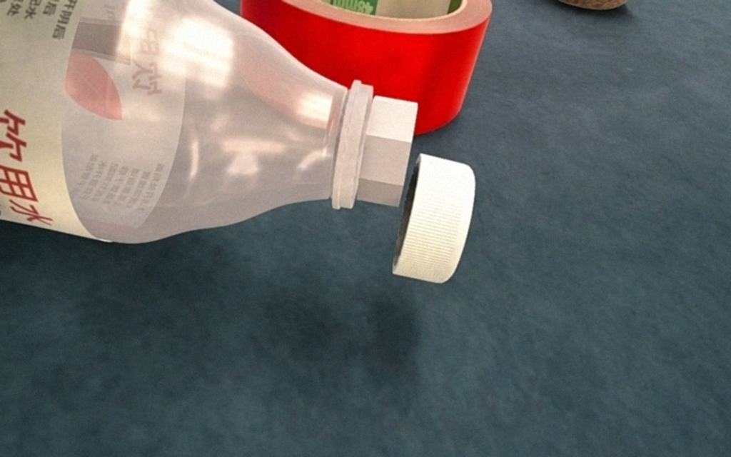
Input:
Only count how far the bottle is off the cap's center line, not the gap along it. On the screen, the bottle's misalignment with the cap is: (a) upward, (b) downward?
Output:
(a) upward
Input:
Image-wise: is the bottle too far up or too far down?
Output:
Too far up
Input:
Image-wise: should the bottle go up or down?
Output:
Down
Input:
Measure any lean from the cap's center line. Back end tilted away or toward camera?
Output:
away
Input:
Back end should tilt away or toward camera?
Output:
toward
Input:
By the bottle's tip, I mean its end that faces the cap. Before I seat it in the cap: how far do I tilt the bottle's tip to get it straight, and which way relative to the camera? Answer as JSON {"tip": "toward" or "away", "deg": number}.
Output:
{"tip": "away", "deg": 2}
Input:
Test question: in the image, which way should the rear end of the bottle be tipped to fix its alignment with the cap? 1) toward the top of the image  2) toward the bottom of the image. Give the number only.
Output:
1
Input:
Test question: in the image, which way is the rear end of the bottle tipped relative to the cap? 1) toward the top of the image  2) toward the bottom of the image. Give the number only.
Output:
2
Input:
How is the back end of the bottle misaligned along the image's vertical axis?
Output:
Tilted down
